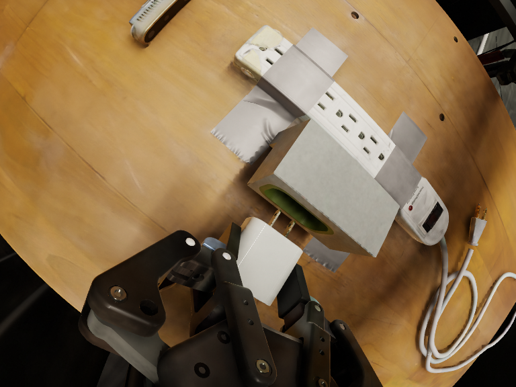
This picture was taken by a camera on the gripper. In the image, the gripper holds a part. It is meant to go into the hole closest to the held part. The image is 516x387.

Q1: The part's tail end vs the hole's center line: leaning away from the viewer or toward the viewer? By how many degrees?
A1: toward, 3.8°
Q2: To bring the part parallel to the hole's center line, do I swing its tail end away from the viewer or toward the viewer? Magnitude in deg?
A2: away, 3.8°
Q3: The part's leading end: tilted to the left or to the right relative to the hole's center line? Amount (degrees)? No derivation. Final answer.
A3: left, 1.6°
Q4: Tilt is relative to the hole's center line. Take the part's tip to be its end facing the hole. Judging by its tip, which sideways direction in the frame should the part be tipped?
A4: Right
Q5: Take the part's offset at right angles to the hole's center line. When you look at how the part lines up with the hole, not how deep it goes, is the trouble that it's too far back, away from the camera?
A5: Yes
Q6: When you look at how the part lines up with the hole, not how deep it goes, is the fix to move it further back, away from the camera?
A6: No
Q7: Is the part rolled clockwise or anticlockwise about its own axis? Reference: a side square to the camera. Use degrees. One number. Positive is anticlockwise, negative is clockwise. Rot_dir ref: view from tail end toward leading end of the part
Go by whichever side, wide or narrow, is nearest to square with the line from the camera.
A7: -19.3
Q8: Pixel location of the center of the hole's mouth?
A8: (295, 211)
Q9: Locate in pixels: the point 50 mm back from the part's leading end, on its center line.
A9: (246, 278)
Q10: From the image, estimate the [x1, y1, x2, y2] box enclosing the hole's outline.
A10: [264, 188, 327, 231]
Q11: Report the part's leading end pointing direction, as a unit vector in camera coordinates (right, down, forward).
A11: [0.53, -0.79, 0.31]
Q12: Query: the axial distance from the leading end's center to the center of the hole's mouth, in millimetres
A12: 3.6 mm
